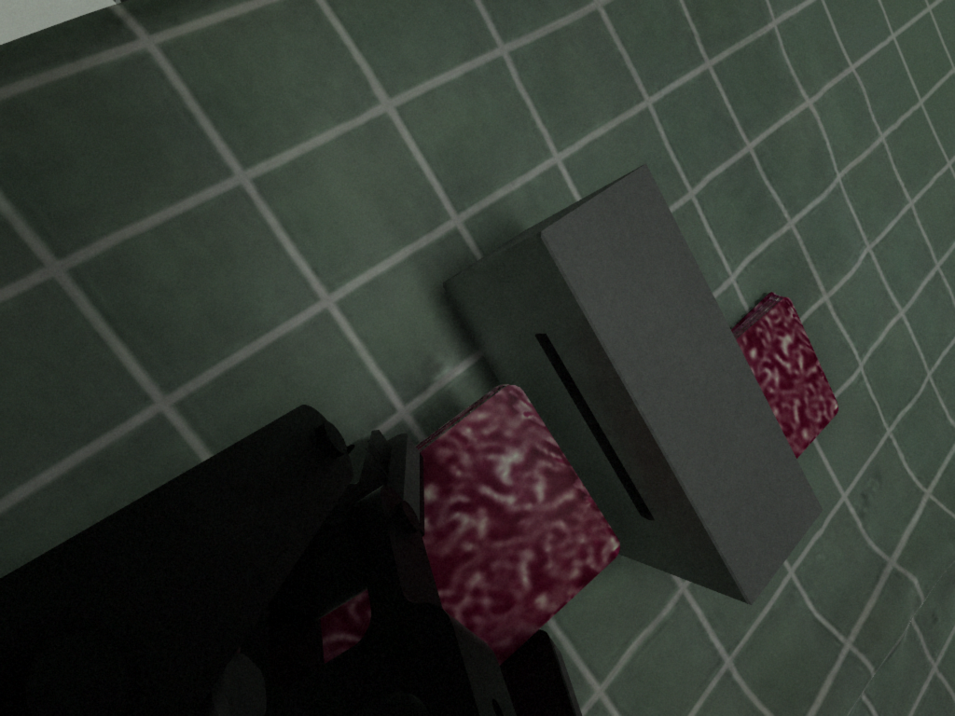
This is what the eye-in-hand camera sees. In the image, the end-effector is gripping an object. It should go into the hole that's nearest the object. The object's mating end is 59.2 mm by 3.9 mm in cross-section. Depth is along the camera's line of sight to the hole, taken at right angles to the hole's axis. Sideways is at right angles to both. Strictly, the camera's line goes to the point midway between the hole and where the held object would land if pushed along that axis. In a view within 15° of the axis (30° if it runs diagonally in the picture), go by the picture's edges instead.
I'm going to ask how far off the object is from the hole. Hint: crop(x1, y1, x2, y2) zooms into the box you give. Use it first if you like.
crop(340, 300, 690, 650)
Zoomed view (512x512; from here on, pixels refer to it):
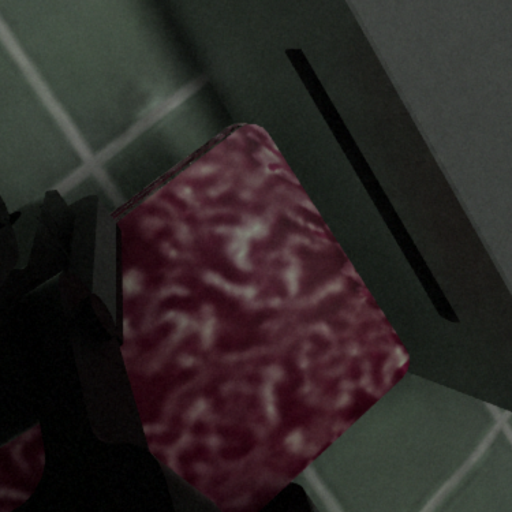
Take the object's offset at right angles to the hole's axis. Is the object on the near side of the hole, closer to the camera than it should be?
No
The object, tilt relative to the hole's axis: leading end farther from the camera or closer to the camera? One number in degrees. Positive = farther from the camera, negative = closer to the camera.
-9
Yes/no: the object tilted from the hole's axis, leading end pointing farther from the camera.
No
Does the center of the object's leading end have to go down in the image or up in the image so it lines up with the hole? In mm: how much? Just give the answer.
2 mm up
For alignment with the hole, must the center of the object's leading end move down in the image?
No
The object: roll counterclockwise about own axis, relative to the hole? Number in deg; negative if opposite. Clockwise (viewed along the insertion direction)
-3
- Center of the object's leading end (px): (337, 243)
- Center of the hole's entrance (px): (374, 190)
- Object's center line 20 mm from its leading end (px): (251, 314)
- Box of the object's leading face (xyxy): [254, 117, 412, 358]
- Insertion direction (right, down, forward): [0.74, -0.54, 0.40]
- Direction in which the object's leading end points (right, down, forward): [0.79, -0.57, 0.24]
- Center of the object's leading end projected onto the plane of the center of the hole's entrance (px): (374, 209)
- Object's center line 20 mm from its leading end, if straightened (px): (258, 316)
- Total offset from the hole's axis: 6 mm
